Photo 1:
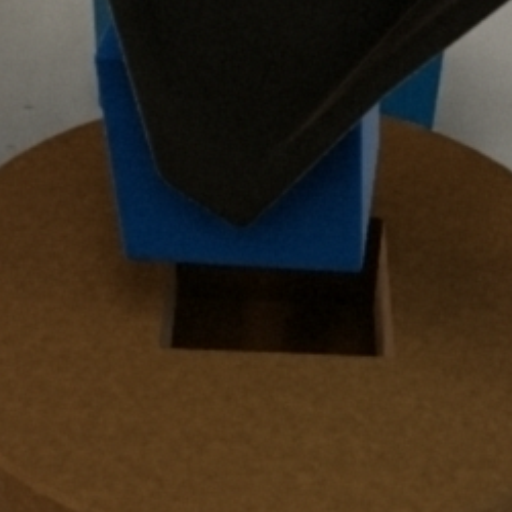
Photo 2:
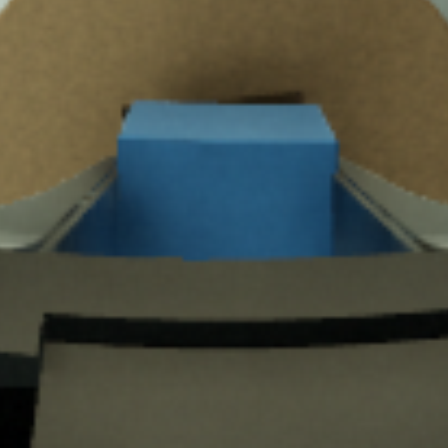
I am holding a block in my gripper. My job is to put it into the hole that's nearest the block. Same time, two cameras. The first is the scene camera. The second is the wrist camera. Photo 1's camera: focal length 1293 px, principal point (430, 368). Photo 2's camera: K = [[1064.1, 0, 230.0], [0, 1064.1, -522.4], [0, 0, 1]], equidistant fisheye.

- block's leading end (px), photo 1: (259, 198)
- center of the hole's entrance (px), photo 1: (279, 278)
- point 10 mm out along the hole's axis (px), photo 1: (282, 220)
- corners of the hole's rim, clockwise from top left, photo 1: (174, 206), (383, 218), (394, 357), (158, 348)
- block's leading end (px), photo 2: (223, 188)
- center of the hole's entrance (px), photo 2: (220, 181)
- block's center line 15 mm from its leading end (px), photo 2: (224, 214)
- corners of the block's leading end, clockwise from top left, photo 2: (132, 99), (319, 103), (314, 270), (128, 267)
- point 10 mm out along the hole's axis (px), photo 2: (220, 200)
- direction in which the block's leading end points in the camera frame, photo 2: [-0.02, 0.39, 0.92]
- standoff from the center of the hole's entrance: 13 mm
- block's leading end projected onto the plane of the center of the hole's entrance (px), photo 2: (222, 164)
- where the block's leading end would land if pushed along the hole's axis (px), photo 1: (256, 273)
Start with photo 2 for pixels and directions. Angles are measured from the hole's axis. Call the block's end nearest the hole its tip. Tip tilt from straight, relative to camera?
4.8° away from the camera.
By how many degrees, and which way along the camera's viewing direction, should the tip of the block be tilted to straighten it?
4.8° toward the camera
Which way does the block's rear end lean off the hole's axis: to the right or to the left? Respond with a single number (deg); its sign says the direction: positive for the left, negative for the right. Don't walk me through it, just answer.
0.0
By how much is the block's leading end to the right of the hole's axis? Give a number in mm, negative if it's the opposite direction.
+1
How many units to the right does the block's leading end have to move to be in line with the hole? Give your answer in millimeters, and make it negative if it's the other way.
-1
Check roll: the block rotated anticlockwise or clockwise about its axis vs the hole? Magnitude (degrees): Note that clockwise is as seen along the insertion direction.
clockwise, 6.8°
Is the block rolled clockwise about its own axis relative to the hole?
yes
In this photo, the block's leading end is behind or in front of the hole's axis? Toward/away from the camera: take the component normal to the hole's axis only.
in front
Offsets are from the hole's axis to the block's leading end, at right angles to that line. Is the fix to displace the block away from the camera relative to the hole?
Yes
